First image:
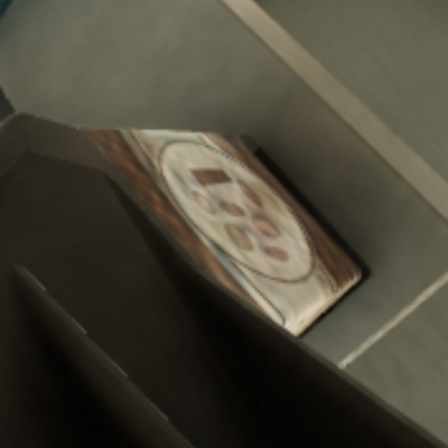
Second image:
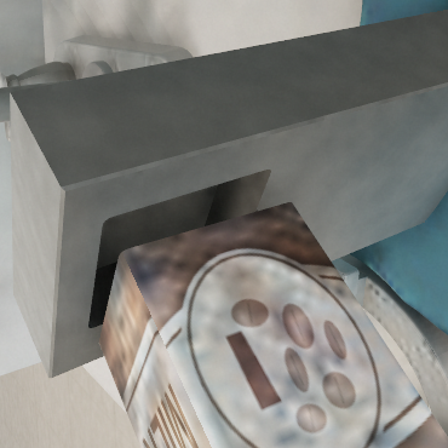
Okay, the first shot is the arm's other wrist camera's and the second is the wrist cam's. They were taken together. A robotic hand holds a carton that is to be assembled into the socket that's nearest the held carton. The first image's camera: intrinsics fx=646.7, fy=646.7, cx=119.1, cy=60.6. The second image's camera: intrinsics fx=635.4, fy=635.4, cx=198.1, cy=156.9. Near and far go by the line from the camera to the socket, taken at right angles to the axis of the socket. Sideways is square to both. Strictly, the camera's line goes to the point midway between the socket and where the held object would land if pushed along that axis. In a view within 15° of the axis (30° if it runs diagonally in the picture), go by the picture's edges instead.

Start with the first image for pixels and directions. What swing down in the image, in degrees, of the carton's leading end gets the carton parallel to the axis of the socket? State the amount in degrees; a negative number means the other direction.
1

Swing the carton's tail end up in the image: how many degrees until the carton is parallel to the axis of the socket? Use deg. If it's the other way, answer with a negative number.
1

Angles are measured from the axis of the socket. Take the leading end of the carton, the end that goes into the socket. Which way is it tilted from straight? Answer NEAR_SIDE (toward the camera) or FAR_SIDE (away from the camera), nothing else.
FAR_SIDE

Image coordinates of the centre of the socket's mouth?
(246, 255)

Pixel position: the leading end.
(232, 259)

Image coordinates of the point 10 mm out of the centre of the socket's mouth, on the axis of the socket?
(223, 262)

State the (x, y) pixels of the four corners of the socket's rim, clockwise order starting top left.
(245, 130), (374, 272), (247, 386), (145, 242)

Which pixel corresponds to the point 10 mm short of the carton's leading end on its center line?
(211, 266)

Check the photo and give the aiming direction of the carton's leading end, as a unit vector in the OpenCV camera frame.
[0.56, 0.11, 0.82]

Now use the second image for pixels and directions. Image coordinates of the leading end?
(192, 276)

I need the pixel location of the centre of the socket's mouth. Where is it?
(177, 251)

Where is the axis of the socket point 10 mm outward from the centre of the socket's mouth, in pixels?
(200, 288)

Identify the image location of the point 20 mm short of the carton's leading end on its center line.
(237, 362)

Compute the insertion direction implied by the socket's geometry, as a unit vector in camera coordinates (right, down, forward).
[-0.49, -0.68, 0.55]

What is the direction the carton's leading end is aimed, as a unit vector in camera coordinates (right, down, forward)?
[-0.43, -0.73, 0.52]

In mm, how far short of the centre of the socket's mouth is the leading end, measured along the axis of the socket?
7 mm

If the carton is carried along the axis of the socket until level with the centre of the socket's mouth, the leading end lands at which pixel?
(177, 252)

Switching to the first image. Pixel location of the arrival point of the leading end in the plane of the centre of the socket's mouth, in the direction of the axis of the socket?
(247, 254)
